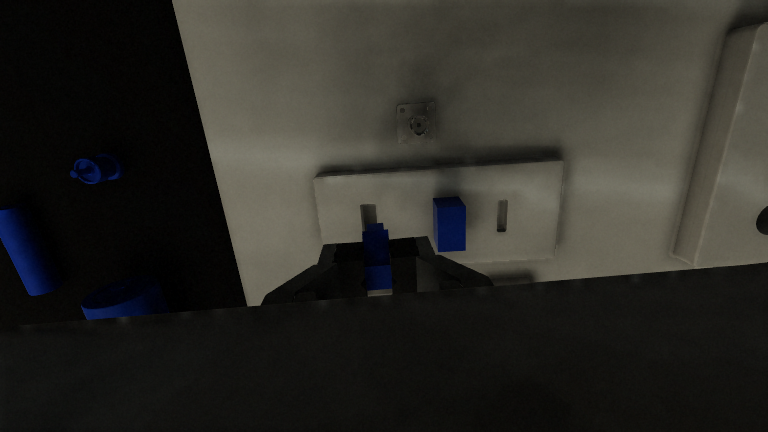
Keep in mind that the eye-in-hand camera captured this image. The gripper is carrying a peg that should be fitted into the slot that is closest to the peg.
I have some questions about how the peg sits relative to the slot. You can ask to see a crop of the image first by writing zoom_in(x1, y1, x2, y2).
zoom_in(310, 190, 430, 310)
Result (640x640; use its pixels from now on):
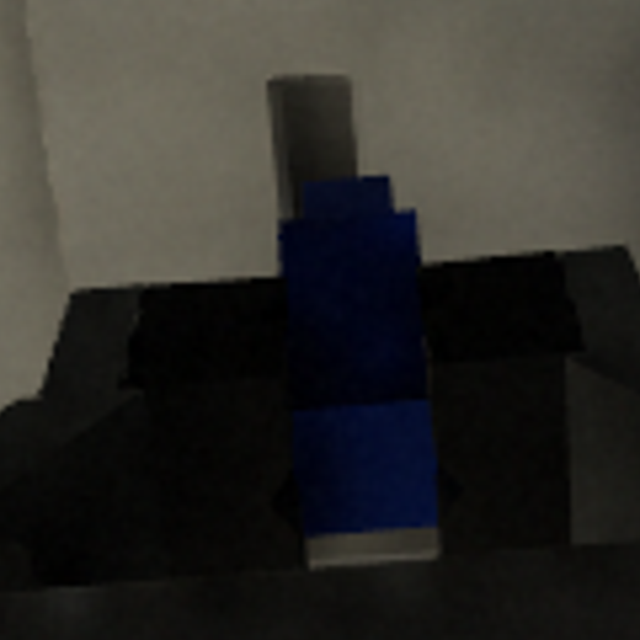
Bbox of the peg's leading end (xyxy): [302, 174, 408, 390]
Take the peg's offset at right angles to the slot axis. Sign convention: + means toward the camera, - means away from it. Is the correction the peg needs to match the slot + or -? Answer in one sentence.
The correction is -.
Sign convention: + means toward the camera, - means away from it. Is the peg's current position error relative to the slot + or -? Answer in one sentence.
The error is +.
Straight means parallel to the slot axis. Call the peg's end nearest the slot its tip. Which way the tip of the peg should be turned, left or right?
It should be turned to the right.
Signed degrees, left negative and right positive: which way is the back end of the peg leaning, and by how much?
+4°
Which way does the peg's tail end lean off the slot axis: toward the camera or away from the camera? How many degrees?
Away, 4°
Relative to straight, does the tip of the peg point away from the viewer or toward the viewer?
toward
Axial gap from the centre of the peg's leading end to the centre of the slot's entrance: 25 mm
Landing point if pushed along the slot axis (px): (367, 173)
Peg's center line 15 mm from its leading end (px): (361, 386)
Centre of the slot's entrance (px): (317, 176)
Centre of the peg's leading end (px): (356, 285)
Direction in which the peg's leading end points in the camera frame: [-0.04, -0.39, 0.92]
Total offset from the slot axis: 5 mm
